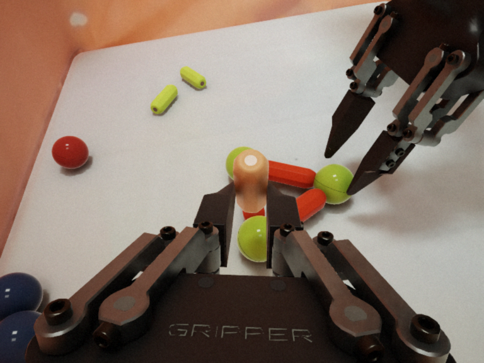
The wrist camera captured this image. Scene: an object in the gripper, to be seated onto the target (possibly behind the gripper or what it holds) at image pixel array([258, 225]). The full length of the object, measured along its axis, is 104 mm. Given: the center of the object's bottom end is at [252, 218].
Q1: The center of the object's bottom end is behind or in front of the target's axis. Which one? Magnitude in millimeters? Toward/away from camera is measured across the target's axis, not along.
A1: 2.0 mm in front
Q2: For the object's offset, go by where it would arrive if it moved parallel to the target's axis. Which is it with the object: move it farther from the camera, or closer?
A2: Move it farther from the camera, 2.0 mm.
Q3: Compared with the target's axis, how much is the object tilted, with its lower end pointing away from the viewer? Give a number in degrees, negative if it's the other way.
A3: 16.6
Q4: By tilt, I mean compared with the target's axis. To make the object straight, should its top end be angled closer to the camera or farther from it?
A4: It should be angled farther from the camera.
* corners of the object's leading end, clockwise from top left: [231, 217], [253, 199], [273, 219], [251, 238]
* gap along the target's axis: 10.7 mm
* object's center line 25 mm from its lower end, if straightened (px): [249, 194]
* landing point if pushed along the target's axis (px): [253, 227]
